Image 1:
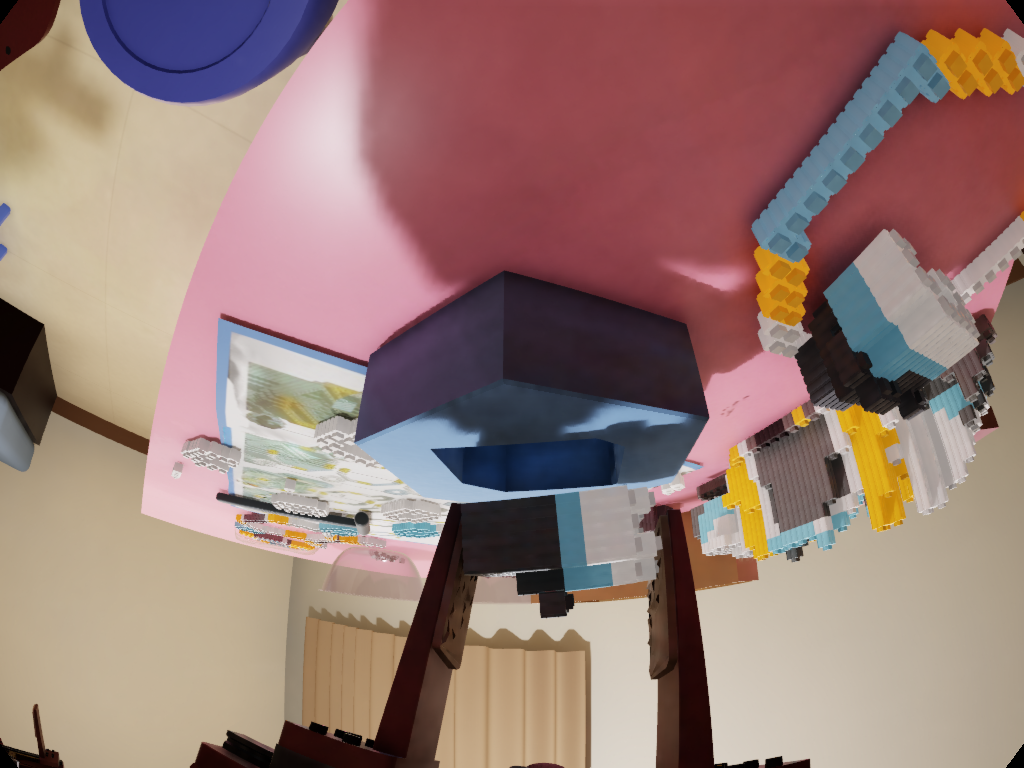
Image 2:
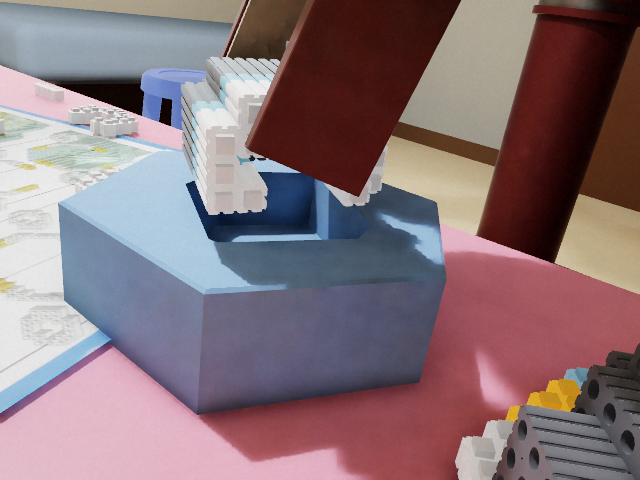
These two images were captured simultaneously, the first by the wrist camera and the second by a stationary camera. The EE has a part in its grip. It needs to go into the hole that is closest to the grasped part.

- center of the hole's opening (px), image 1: (535, 470)
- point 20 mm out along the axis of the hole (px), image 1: (537, 540)
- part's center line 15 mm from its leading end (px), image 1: (567, 560)
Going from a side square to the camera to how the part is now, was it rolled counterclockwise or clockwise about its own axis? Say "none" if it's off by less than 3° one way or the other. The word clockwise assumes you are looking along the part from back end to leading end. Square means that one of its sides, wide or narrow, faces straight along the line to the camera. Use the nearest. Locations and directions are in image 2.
counterclockwise
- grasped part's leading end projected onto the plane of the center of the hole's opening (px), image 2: (271, 211)
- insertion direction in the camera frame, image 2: [-0.14, 0.91, 0.40]
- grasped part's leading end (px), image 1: (562, 507)
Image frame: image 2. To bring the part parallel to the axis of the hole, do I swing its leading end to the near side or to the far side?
near side
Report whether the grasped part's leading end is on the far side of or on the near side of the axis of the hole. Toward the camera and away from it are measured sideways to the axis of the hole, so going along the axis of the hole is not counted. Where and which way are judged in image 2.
near side
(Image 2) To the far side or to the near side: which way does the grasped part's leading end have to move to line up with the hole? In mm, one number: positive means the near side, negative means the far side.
-7.4
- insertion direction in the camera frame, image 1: [0.00, -0.87, 0.50]
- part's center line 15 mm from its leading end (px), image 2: (279, 107)
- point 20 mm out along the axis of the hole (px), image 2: (281, 124)
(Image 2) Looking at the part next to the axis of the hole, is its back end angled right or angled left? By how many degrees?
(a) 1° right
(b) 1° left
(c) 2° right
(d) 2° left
d
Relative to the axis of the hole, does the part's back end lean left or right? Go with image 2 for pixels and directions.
left
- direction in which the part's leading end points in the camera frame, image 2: [-0.10, 0.88, 0.47]
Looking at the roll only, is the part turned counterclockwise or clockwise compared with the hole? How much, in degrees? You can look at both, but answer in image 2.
0°
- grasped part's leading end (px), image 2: (275, 170)
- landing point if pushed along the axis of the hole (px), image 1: (561, 471)
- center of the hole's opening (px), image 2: (273, 200)
